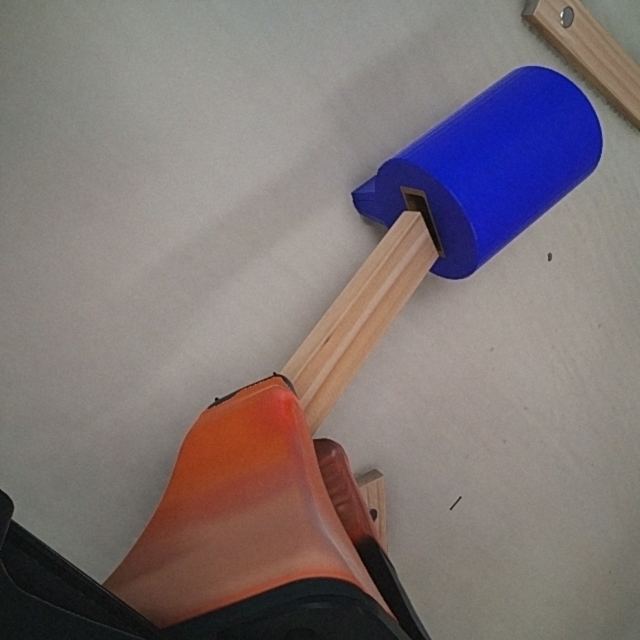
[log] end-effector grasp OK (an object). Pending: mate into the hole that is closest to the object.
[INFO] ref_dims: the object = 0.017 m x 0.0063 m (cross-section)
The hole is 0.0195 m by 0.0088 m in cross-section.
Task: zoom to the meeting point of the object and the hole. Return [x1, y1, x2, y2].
[230, 90, 500, 360]
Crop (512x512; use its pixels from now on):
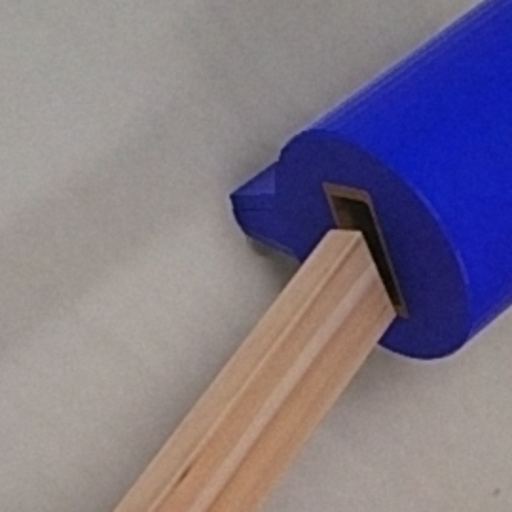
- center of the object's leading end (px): [364, 272]
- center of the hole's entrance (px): [366, 251]
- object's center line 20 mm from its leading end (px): [298, 360]
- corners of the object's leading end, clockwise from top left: [328, 228], [362, 230], [398, 314], [365, 311]
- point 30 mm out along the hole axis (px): [227, 359]
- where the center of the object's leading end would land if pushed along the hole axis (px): [381, 258]
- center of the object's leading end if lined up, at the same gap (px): [349, 264]

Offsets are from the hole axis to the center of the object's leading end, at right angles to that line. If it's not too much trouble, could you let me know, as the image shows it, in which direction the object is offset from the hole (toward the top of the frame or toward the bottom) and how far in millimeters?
Toward the bottom of the frame, 2.4 mm

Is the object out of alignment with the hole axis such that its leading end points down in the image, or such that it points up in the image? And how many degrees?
13 degrees up

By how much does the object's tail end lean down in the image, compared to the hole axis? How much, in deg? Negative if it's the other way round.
13

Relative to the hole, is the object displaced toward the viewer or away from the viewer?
Toward the viewer

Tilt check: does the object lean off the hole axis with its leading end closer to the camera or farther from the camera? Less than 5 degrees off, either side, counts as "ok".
farther

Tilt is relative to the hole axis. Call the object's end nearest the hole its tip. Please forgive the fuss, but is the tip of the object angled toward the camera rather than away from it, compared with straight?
No
